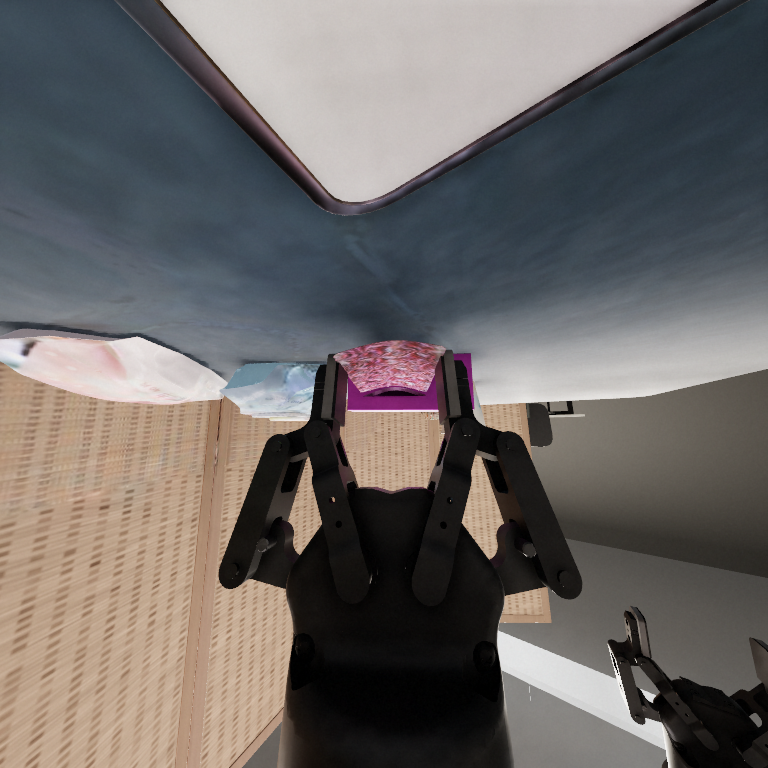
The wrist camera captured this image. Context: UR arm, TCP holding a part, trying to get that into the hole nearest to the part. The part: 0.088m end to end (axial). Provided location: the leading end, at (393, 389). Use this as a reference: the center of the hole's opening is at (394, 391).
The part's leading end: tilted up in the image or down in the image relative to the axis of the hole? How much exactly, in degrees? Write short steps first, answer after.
Leading end at (393, 389)
50 mm back along its center line: (391, 370)
If it were straight, that would be at (391, 377)
The difference has a component of 7.4 px up in the image
At about 1.53 px/mm, that's 7.4 / 1.53 = 4.8 mm
Its rear end leans asin(4.8 / 50) = 6° that way, so its leading end points down in the image
=> 6° down
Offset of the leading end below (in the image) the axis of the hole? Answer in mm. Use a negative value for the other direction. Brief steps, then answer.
Leading end at (393, 389), hole at (394, 391)
Gap along the axis ≈ 18.4 mm
Pushed straight in, it lands at (393, 391)
Its miss has a component of 0.2 px down in the image
Scale that way ≈ 1.06 px/mm
Offset = 0.2 / 1.06 = 0.2 mm
=> 0.2
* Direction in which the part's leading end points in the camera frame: [0.07, 0.26, 0.96]
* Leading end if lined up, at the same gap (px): (393, 388)
